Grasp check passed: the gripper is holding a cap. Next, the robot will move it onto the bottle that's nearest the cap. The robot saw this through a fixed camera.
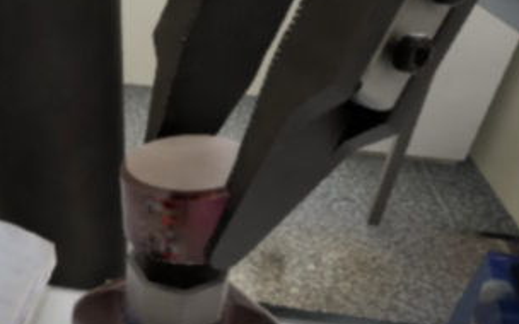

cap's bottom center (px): (191,226)
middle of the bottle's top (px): (179,257)
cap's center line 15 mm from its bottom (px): (191,159)
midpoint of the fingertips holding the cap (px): (177,235)
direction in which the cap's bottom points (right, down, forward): [0.03, 0.85, 0.53]
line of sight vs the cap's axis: 57.9 deg
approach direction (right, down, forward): [-0.03, 0.80, 0.60]
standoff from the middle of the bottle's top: 7.1 mm
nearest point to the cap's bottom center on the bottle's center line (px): (181,230)
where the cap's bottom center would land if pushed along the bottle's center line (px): (189,253)
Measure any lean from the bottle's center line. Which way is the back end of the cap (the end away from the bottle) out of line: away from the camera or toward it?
Away from the camera
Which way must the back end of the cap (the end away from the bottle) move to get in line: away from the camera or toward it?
Toward it
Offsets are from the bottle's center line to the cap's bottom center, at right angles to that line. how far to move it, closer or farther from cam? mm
closer, 1.6 mm
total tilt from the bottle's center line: 5.9 deg
